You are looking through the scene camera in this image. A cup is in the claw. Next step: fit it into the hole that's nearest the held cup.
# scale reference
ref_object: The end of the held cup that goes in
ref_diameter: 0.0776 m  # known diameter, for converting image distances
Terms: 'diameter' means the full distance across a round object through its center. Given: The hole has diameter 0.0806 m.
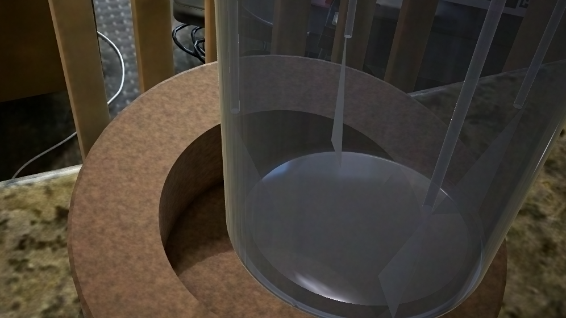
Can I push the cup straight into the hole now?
Not yet. Tilt the cup's rear end 5.3° right and 14.8° closer to the camera, pivoting on its bottom. Shift the cup 18.8 mm left and 8.1 mm farther from the camera. Then push it straight in.
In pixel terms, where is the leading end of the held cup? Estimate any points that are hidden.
(355, 226)
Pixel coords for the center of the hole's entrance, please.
(292, 212)
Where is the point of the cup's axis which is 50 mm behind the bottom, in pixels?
(388, 73)
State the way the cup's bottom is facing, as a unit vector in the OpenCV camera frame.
[-0.08, 0.78, 0.62]
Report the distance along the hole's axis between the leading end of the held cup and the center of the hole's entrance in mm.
15.6 mm
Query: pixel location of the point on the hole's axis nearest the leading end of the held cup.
(299, 184)
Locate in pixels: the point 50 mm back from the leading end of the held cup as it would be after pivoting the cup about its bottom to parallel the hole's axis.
(399, 113)
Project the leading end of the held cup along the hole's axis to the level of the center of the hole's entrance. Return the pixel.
(345, 253)
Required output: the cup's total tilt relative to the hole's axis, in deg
15.7°
